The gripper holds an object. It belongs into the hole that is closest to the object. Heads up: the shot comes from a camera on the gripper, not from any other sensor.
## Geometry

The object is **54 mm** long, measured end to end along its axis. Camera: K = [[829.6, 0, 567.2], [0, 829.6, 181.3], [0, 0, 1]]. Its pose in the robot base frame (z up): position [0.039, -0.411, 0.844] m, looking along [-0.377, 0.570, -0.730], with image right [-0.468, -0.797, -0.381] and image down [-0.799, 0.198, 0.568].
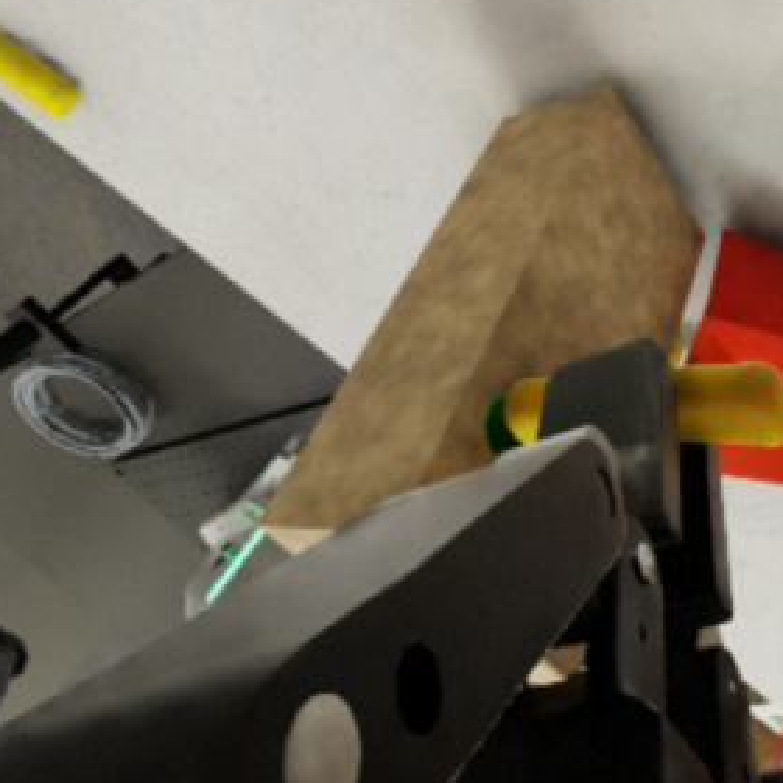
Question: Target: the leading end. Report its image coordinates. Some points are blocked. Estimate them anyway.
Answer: [520, 415]
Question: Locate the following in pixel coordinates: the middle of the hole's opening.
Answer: [512, 433]
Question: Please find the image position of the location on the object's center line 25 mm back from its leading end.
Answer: [628, 410]
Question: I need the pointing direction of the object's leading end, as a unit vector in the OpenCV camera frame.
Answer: [-0.79, 0.19, 0.58]
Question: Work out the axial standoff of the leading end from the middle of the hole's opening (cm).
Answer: 0.09
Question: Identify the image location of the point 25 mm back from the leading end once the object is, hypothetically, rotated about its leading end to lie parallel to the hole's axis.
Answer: [629, 409]
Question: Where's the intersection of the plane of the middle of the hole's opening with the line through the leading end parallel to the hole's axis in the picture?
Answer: [517, 415]
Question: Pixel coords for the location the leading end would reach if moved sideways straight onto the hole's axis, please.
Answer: [515, 433]
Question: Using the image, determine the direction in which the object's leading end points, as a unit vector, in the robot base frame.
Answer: [0.00, 1.00, -0.01]
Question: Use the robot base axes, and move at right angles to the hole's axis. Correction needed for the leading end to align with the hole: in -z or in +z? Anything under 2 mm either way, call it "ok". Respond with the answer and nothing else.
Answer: +z
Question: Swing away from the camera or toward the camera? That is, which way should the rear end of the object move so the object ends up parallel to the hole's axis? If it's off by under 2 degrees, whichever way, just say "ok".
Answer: ok
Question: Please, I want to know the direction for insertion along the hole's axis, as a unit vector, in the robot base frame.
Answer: [0.00, 1.00, 0.00]
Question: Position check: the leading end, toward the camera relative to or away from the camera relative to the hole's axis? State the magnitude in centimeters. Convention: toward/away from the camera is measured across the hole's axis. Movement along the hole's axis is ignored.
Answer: 0.15 cm away
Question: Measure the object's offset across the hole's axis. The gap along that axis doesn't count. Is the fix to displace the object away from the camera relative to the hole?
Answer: No
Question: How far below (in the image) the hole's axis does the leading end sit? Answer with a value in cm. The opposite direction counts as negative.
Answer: -0.33
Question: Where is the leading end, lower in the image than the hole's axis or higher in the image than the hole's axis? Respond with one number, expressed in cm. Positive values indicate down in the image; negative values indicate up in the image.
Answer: -0.33
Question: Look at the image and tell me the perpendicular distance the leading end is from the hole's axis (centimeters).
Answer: 0.36
